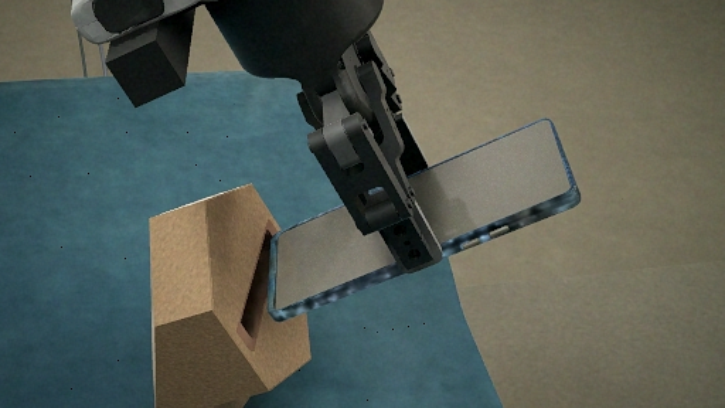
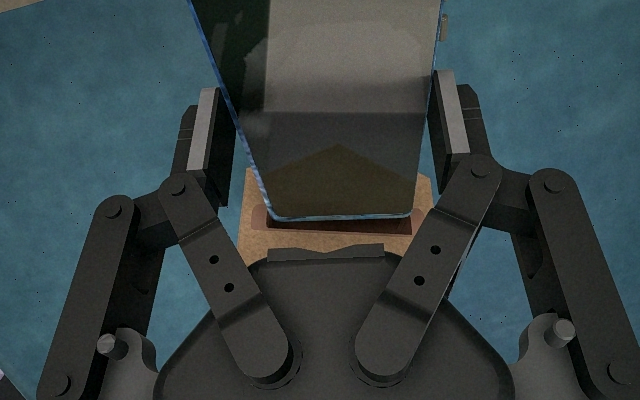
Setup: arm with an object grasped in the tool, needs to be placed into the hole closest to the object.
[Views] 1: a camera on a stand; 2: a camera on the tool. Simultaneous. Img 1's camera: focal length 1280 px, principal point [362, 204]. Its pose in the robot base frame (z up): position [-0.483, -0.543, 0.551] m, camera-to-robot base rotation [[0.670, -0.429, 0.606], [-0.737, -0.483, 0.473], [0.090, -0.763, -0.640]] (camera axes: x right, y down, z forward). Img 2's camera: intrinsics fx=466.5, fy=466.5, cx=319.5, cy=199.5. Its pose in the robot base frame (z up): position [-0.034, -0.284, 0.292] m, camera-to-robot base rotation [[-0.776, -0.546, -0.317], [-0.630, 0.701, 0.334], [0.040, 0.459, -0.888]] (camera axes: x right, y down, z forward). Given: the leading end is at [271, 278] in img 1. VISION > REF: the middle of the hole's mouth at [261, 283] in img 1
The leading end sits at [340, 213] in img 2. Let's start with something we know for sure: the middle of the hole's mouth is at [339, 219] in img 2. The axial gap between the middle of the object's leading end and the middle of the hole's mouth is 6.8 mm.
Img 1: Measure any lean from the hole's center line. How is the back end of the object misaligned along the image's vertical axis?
Tilted up
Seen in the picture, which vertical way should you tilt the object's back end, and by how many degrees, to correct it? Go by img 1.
Down, 6°
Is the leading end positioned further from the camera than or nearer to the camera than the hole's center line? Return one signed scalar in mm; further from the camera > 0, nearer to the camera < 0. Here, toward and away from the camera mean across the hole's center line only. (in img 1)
0
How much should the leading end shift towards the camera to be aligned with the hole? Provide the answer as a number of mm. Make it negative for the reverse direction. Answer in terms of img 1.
0
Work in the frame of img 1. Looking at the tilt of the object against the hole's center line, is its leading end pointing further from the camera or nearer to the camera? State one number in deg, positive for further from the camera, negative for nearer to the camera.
-7
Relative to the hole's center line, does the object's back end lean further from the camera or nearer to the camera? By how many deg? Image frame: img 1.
7 deg further
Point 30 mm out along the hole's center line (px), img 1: [310, 268]
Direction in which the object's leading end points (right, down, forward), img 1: [-0.90, 0.38, 0.23]
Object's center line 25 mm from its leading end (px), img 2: [337, 187]
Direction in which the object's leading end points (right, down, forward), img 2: [0.10, 0.52, 0.85]
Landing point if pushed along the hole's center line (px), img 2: [339, 220]
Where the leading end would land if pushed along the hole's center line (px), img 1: [260, 282]
